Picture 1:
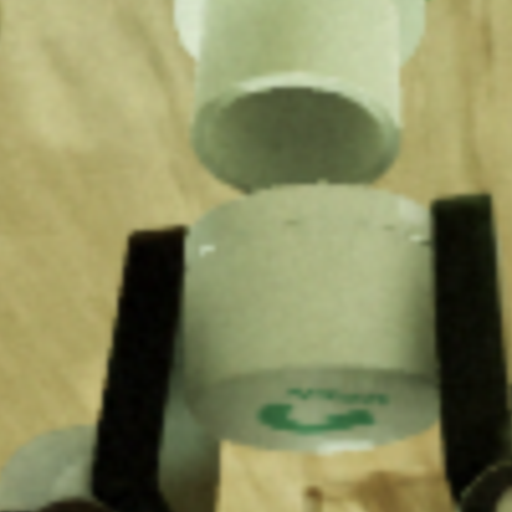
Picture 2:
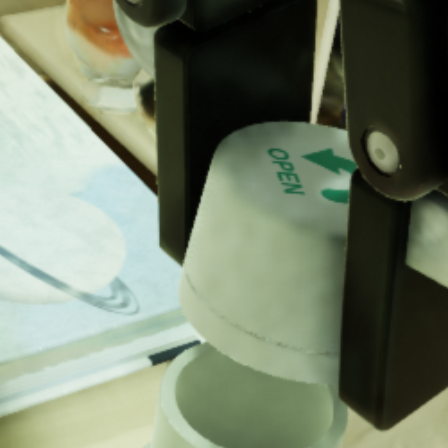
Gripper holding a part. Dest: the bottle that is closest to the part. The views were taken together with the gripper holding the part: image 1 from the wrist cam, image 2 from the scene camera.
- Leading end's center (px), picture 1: [315, 247]
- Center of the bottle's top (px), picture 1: [295, 144]
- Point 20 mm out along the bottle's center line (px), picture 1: [290, 288]
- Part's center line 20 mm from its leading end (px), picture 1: [320, 408]
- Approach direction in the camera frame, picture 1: [0.03, -0.74, 0.67]
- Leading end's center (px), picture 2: [293, 312]
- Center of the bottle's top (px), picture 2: [254, 398]
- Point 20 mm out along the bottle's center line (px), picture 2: [279, 278]
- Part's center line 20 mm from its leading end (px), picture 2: [329, 180]
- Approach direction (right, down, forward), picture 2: [-0.15, 0.82, 0.55]
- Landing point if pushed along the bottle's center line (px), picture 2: [279, 376]
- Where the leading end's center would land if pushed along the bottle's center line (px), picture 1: [317, 170]
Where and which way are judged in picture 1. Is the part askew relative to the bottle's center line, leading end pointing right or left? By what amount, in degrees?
Left, 3°
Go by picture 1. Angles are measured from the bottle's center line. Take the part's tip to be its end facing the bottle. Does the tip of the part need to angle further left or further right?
Further right
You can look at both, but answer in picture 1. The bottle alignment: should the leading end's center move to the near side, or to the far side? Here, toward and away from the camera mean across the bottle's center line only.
Near side
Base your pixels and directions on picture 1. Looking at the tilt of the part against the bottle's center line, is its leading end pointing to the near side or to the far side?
Near side
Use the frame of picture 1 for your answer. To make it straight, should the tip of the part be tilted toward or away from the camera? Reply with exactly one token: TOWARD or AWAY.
AWAY
